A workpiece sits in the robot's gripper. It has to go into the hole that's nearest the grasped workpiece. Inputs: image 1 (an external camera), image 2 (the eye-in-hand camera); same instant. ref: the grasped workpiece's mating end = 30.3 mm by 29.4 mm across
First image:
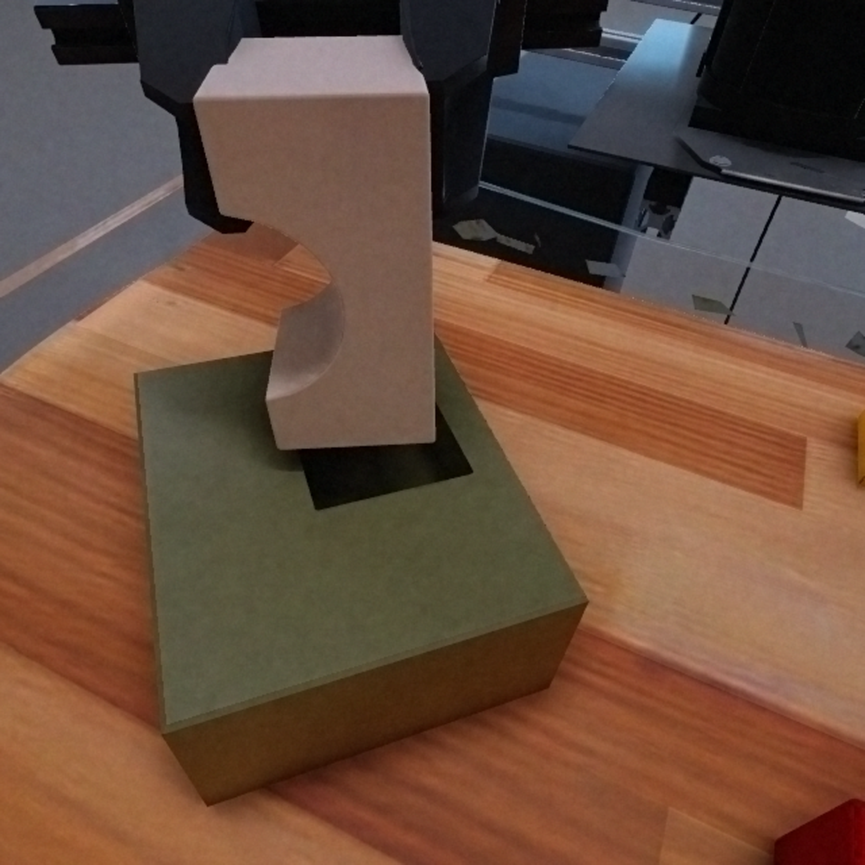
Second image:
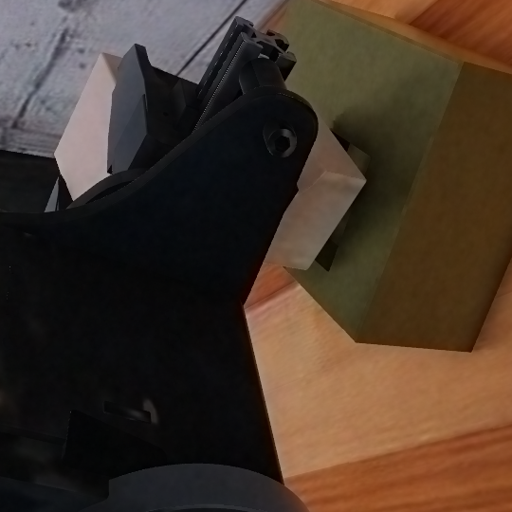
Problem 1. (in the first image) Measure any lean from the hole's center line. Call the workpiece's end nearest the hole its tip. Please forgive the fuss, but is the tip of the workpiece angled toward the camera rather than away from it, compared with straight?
Yes

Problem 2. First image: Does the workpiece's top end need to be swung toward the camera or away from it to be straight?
The top end needs to be swung toward the camera.

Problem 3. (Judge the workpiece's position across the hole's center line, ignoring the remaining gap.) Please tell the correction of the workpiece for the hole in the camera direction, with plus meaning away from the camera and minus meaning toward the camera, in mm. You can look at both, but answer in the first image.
-5 mm

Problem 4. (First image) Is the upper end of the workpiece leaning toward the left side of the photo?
Yes

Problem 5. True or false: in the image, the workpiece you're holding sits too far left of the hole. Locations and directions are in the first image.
True

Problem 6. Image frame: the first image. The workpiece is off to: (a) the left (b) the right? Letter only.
a

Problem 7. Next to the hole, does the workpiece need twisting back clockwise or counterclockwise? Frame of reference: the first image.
counterclockwise

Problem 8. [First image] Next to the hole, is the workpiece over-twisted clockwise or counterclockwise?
clockwise
